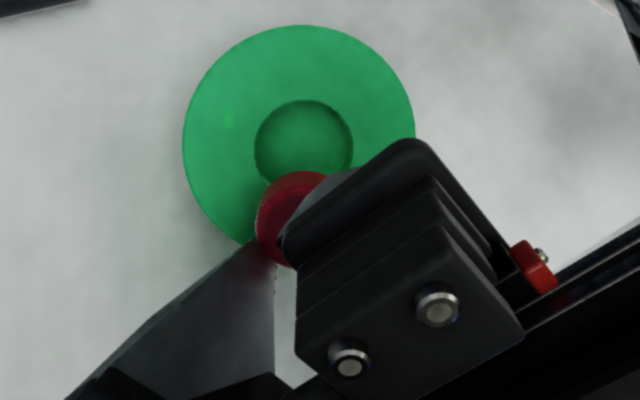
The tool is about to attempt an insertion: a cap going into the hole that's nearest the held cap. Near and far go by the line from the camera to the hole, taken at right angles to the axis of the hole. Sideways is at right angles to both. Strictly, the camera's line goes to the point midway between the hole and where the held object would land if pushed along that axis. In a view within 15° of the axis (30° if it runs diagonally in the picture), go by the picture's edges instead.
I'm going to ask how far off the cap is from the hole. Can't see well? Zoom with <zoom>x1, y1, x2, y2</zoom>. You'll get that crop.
<zoom>120, 40, 480, 400</zoom>
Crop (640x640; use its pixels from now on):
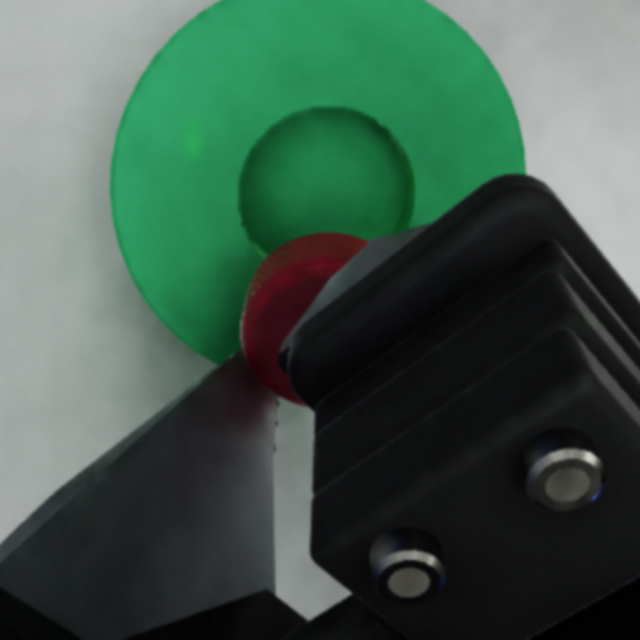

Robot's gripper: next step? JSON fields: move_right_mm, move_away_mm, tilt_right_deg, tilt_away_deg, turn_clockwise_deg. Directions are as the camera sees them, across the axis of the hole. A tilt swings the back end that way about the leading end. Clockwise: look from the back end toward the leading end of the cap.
{"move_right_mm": 10.1, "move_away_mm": -16.5, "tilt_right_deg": 14, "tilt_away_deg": -4, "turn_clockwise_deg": 0}
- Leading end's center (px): (329, 308)
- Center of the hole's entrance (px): (327, 197)
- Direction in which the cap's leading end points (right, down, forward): [0.00, -0.46, 0.89]

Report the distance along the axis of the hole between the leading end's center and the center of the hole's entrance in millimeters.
Can't tell exactly when looking along the axis: roughly 0 to 14 mm. A look from the side would settle it.
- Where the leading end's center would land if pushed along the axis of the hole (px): (323, 295)
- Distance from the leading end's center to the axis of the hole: 19.3 mm
